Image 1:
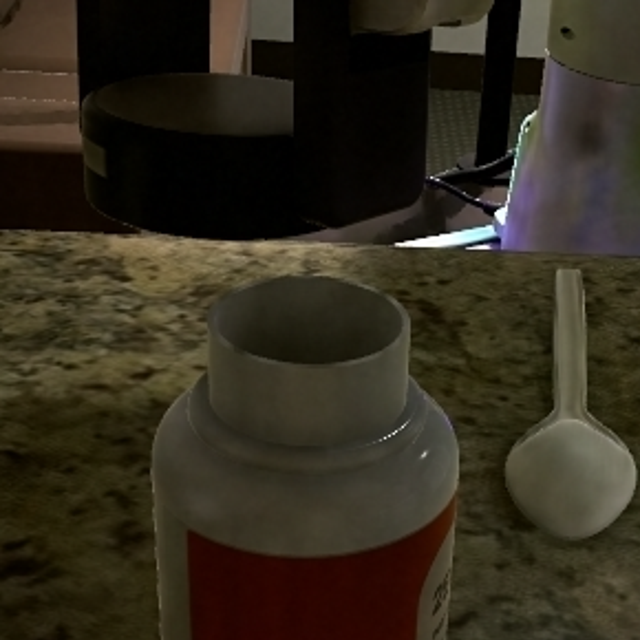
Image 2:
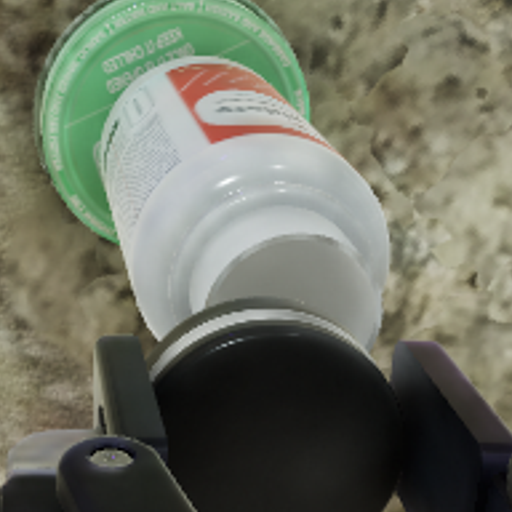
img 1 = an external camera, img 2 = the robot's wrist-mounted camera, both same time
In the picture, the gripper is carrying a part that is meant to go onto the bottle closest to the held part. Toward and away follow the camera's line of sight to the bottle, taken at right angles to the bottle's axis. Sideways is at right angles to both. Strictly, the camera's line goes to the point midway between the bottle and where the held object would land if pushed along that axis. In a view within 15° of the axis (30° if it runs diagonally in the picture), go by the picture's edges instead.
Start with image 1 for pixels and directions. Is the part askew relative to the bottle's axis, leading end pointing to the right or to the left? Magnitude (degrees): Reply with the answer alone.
Left, 0.6°

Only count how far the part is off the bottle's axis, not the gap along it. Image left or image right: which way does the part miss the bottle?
Image left

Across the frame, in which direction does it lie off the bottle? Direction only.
left

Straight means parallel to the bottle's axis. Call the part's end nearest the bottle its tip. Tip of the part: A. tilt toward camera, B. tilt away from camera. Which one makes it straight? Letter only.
B

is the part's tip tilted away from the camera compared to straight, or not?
no
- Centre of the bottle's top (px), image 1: (309, 318)
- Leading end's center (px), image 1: (226, 197)
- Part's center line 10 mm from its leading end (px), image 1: (225, 131)
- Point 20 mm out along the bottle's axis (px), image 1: (311, 200)
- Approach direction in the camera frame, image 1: [-0.11, 0.85, 0.52]
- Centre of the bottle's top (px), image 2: (292, 318)
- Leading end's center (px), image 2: (254, 414)
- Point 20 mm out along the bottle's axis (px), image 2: (325, 374)
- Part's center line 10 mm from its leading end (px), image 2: (266, 444)
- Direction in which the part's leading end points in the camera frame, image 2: [-0.02, -0.28, 0.96]
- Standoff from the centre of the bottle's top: 19 mm
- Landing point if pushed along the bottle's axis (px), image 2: (230, 357)
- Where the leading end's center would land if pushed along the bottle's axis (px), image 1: (228, 312)
